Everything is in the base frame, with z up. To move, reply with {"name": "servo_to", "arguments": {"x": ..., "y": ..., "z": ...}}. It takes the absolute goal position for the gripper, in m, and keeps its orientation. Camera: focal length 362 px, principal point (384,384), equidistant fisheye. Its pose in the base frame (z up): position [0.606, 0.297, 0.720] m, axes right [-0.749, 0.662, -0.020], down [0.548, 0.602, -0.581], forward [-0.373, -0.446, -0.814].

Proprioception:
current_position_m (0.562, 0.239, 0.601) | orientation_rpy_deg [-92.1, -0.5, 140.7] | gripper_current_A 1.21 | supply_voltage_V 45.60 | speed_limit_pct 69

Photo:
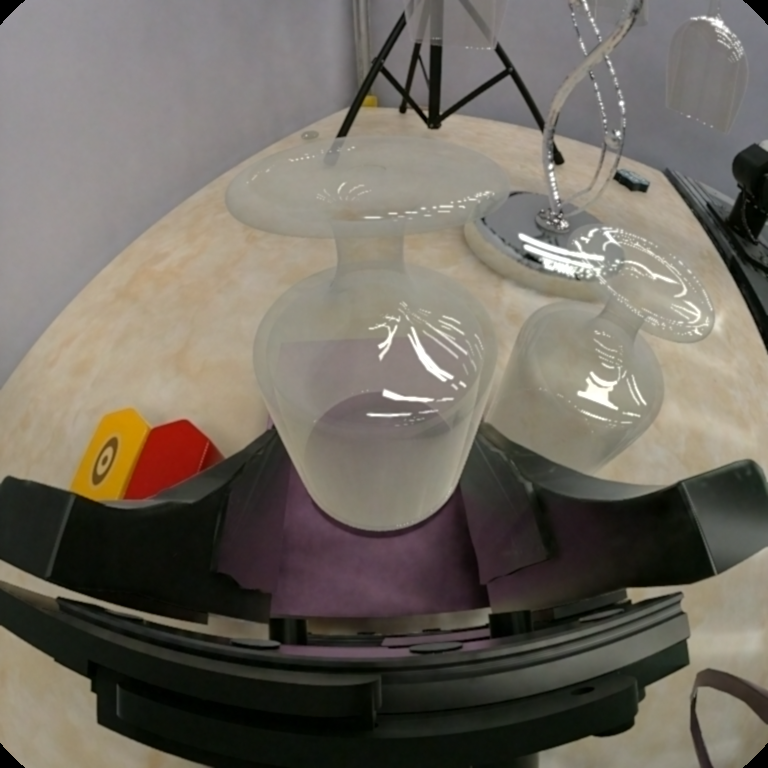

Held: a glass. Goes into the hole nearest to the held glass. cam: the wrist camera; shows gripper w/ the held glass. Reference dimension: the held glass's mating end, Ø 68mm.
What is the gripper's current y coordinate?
0.239 m

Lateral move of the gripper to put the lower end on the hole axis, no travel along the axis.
{"name": "servo_to", "arguments": {"x": 0.563, "y": 0.239, "z": 0.601}}
